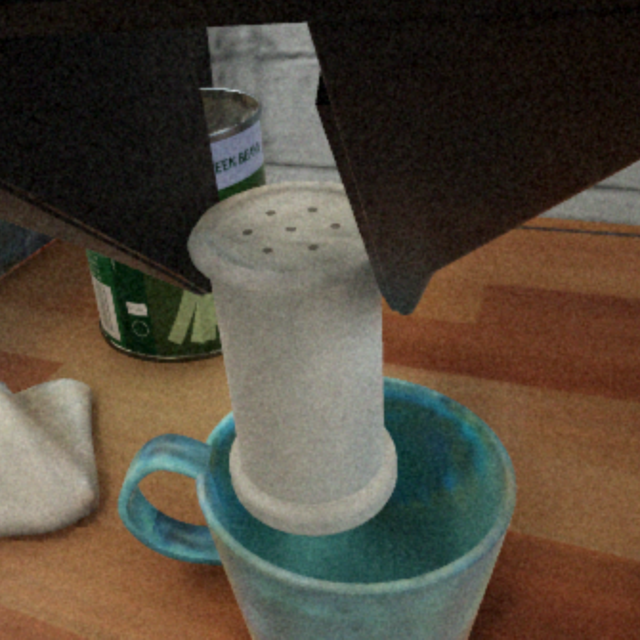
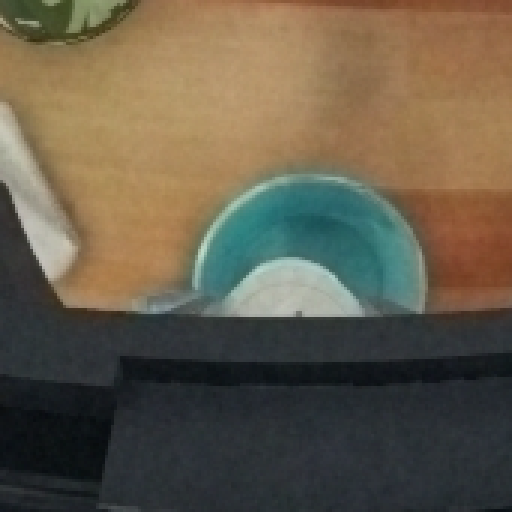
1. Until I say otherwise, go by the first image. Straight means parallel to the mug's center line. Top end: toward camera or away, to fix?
away

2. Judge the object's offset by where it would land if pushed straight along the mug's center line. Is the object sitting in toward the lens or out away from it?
in

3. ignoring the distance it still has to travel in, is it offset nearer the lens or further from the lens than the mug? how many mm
nearer the lens, 6.5 mm

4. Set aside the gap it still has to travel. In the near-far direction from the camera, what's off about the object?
It's too near the camera.

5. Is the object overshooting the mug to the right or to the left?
left

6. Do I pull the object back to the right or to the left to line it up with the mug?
right

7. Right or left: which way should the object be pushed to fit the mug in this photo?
It should be pushed to the right.
